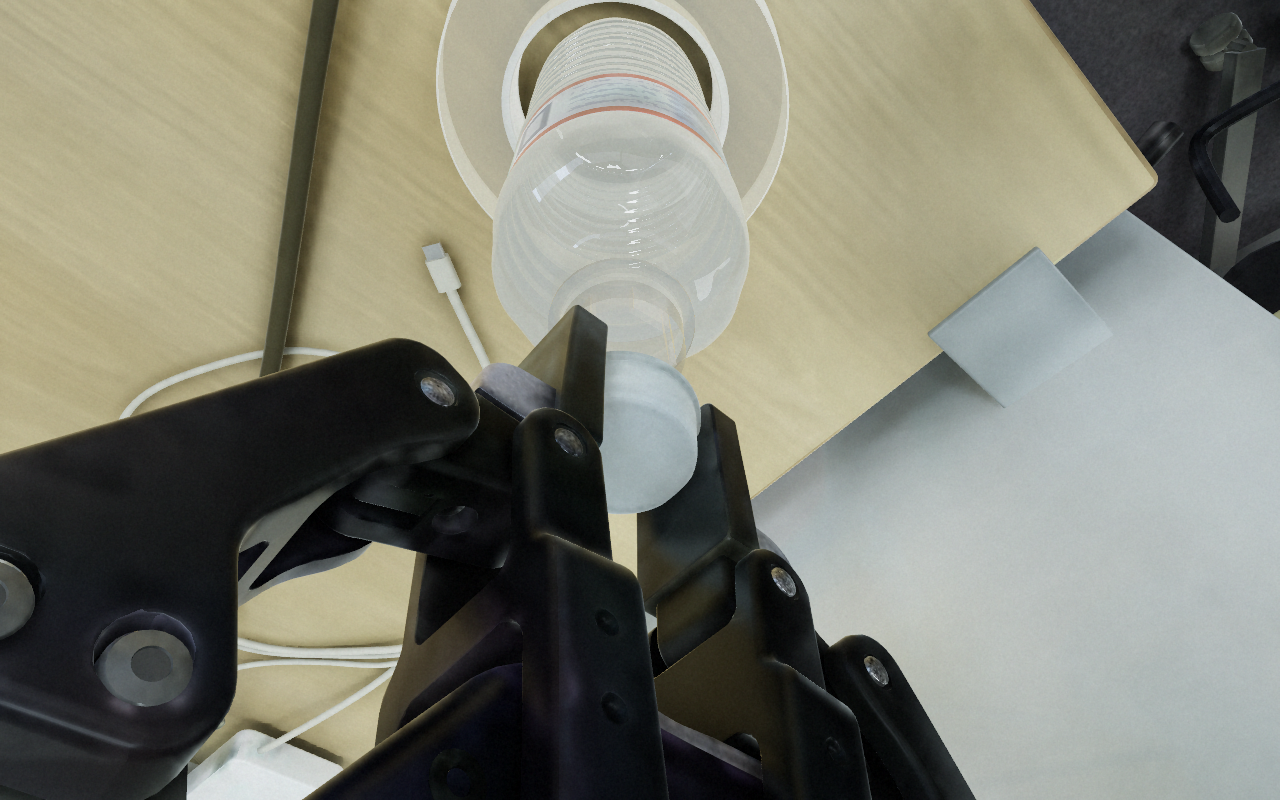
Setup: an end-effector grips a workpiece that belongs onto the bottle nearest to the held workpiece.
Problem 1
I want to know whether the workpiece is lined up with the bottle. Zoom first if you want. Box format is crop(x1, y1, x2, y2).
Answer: crop(480, 220, 760, 500)
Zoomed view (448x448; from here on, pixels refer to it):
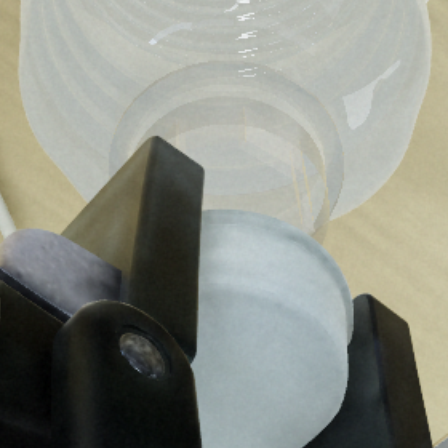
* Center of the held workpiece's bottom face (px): [225, 316]
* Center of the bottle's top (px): [227, 217]
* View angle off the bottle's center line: 31.6 degrees
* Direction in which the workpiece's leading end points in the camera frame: [0.01, -0.58, 0.82]
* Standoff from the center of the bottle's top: 16.3 mm
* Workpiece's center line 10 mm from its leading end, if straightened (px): [226, 371]
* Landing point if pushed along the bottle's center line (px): [224, 238]
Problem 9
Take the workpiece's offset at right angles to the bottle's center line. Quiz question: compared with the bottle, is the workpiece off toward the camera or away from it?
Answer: Away from it
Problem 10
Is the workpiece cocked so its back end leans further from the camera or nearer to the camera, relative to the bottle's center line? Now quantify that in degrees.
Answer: 0.6 degrees further
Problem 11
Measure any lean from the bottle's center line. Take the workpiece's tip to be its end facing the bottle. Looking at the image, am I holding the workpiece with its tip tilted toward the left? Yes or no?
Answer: No
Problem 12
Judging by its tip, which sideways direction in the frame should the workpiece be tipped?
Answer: Left
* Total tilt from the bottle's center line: 1.9 degrees
